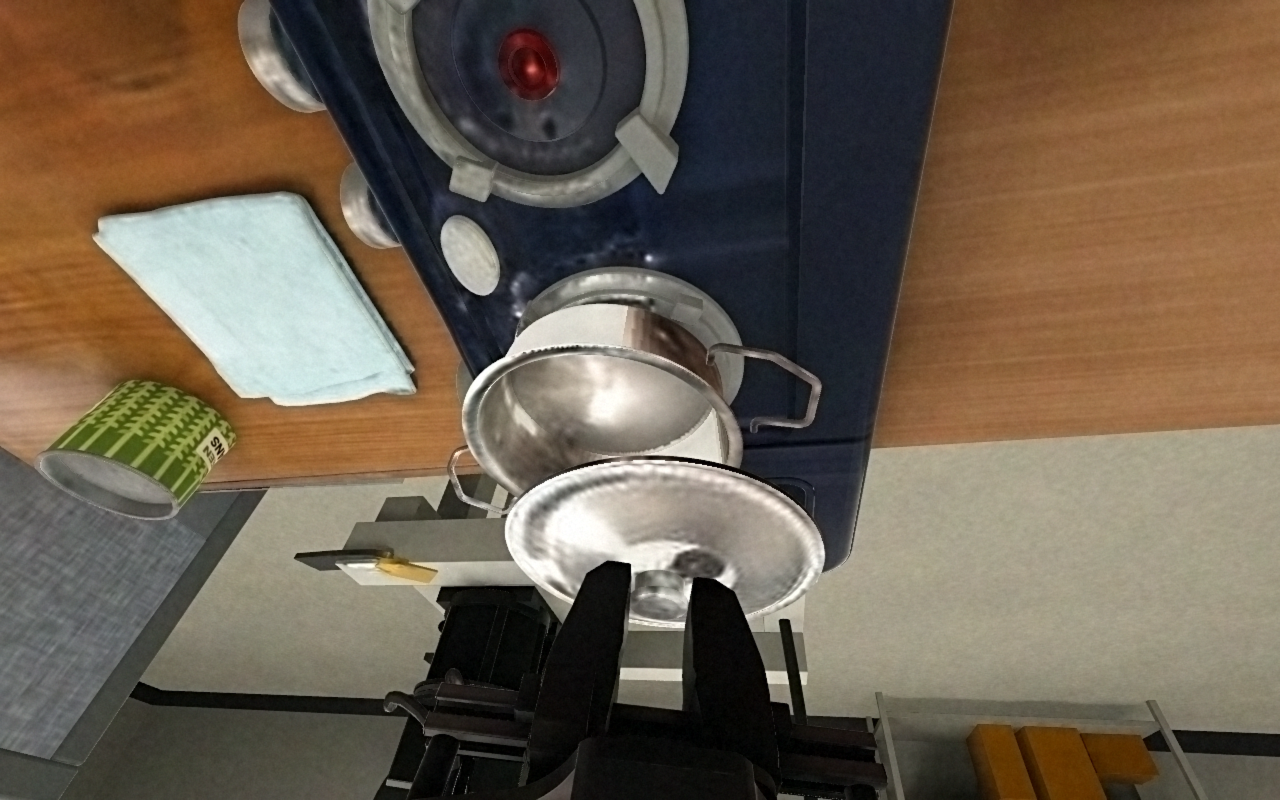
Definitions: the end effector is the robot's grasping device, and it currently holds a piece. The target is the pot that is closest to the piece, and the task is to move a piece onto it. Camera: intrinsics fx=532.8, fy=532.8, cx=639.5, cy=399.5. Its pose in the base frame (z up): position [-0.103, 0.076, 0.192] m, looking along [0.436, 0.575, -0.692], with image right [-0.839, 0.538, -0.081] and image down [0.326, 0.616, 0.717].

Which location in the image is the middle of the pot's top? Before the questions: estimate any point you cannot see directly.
(599, 453)
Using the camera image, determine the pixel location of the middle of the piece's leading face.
(662, 554)
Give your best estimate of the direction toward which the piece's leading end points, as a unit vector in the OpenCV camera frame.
[0.09, -0.70, 0.71]
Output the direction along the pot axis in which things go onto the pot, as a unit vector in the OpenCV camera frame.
[0.08, -0.72, 0.69]
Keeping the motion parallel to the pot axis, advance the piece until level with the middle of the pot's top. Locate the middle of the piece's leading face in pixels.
(667, 476)
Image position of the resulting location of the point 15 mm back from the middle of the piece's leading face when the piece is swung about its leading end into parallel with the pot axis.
(659, 603)
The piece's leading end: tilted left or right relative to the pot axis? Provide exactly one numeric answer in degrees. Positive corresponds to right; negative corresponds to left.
1
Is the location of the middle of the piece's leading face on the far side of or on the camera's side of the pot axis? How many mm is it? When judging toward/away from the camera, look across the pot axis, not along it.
far side, 9 mm
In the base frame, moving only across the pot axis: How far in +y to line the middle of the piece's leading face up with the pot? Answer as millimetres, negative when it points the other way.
-21
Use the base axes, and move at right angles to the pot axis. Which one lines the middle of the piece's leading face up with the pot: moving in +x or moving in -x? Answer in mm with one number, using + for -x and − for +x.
-14
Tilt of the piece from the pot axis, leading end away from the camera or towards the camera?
away
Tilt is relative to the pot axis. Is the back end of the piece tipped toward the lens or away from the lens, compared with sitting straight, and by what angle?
Toward the lens, 2°
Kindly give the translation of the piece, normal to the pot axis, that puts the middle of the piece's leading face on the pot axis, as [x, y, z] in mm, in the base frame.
[13.5, -20.9, 0.0]
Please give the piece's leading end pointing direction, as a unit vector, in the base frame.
[0.00, 0.03, -1.00]
